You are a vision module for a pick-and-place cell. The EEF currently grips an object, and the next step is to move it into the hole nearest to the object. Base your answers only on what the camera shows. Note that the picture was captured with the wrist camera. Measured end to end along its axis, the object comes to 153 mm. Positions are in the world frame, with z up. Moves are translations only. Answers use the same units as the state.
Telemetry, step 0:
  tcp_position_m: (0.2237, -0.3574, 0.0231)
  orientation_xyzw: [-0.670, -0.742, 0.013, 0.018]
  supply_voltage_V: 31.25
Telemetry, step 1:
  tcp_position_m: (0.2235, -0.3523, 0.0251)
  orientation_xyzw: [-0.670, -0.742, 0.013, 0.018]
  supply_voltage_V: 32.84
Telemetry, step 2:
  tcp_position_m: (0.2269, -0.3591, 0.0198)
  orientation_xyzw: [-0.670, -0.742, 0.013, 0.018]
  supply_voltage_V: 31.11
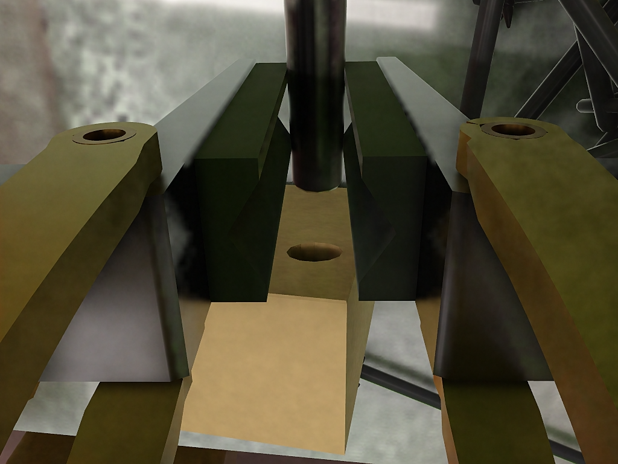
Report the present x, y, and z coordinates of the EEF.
(0.2269, -0.3591, 0.0198)
